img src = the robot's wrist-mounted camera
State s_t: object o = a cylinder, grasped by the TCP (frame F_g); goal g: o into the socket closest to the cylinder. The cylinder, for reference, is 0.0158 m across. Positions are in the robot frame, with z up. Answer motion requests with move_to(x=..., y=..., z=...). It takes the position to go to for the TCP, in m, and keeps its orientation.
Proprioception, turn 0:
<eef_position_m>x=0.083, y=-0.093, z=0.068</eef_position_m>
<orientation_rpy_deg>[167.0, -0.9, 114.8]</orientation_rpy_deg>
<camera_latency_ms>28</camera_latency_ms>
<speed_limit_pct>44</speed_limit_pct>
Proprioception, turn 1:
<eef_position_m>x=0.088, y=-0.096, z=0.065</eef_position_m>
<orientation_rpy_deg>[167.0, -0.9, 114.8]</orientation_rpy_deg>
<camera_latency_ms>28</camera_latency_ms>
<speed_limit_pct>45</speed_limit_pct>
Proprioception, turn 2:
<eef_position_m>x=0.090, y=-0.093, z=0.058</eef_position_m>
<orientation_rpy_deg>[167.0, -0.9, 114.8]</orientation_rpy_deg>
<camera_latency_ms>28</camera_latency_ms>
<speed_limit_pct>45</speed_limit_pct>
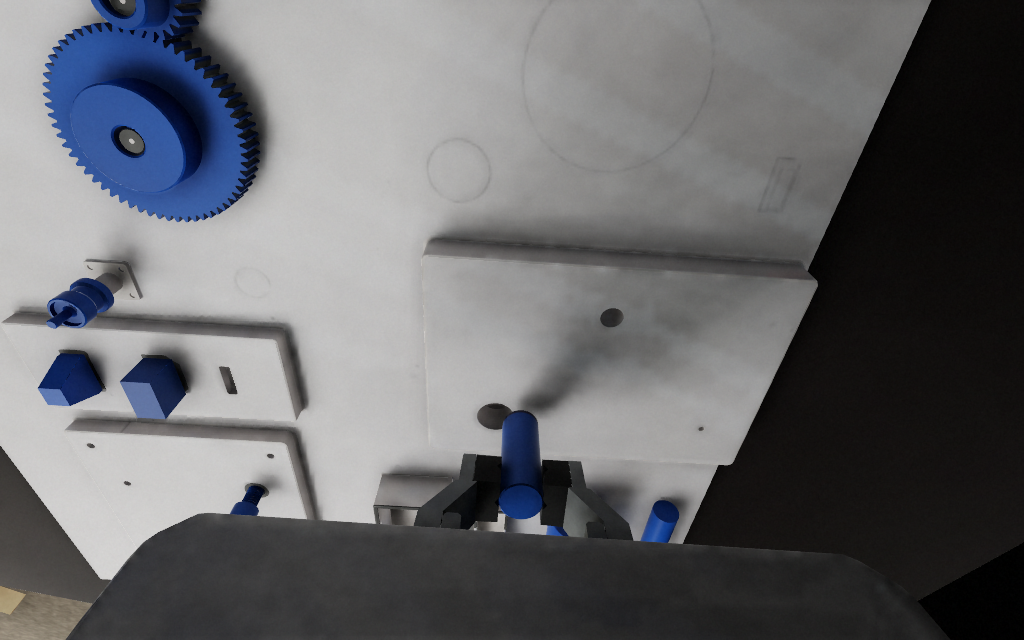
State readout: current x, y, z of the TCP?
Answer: x=0.090, y=-0.093, z=0.058
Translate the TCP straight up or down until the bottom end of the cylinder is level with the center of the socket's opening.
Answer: move_to(x=0.090, y=-0.093, z=0.050)
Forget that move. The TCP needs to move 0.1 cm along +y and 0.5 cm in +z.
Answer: move_to(x=0.090, y=-0.092, z=0.063)
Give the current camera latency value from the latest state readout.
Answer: 28 ms
